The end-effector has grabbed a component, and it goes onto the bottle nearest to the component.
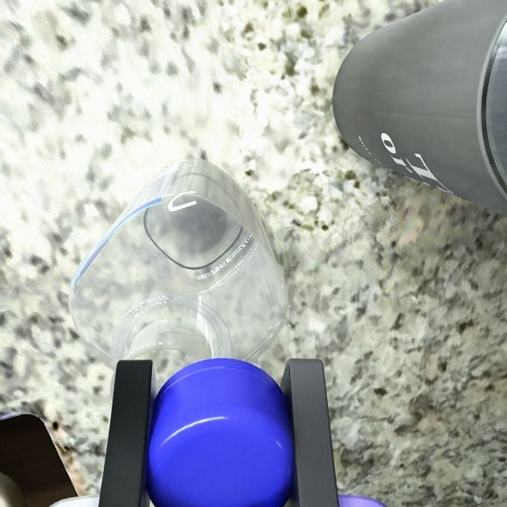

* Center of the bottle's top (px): (165, 391)
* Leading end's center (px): (220, 419)
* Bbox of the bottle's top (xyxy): [109, 341, 219, 438]
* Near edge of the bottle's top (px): (168, 341)
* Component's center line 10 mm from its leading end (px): (221, 448)
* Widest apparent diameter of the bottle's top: 110 px
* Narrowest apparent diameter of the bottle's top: 96 px
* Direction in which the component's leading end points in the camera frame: [-0.08, -0.28, 0.96]
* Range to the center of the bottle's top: 12.8 cm
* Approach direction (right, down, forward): [-0.07, -0.28, 0.96]
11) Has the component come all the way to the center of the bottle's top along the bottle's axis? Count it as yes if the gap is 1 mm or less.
No
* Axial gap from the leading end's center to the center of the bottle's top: 10 mm
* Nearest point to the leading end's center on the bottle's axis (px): (161, 415)
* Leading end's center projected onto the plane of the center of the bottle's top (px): (219, 395)
